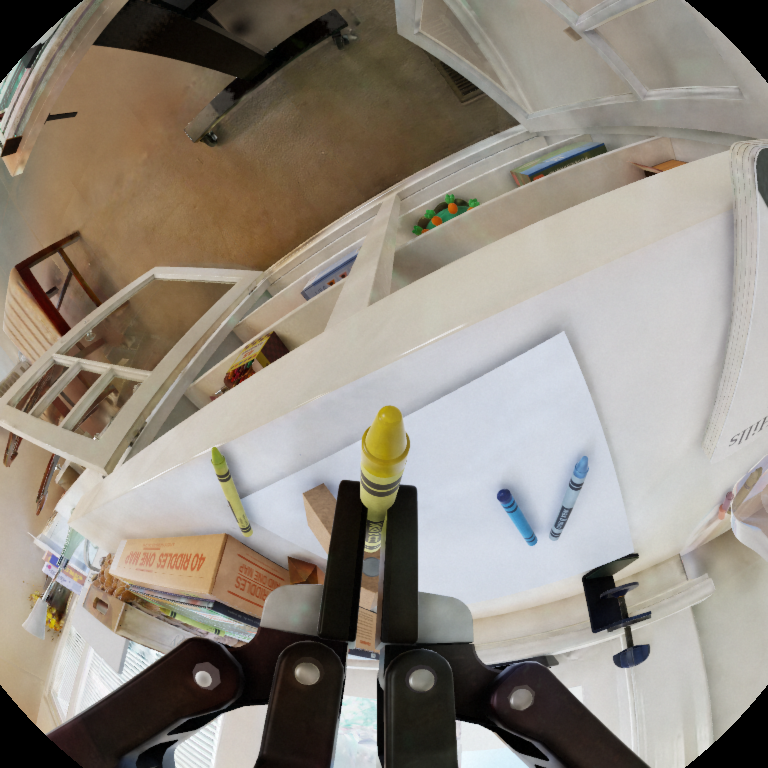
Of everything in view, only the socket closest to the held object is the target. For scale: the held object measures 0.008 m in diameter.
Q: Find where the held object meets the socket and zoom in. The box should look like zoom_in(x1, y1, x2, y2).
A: zoom_in(310, 460, 430, 580)
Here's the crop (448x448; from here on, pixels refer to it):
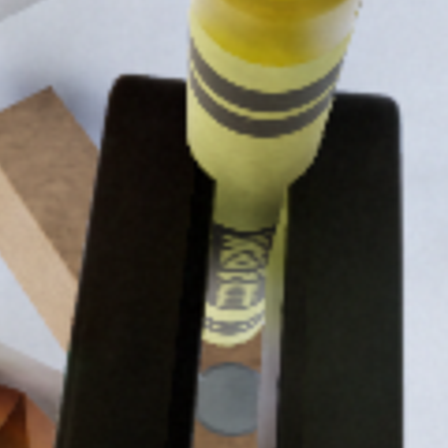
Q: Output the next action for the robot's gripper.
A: Tilt the held object's tail end 13 degrees to the far side, pivoting on its leading end. Shift the held object 2.4 mm right. Then slide it straight in.
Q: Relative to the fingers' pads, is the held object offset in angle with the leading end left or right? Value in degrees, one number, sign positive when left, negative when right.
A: 0
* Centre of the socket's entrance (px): [230, 399]
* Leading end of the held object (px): [225, 308]
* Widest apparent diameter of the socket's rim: 73 px
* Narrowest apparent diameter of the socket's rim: 65 px
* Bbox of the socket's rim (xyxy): [194, 366, 267, 432]
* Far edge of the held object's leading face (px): [233, 272]
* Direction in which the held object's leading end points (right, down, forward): [-0.07, 0.62, 0.78]
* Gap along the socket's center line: 27.7 mm
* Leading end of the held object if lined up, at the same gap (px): [249, 311]
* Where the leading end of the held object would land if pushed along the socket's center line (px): [210, 397]
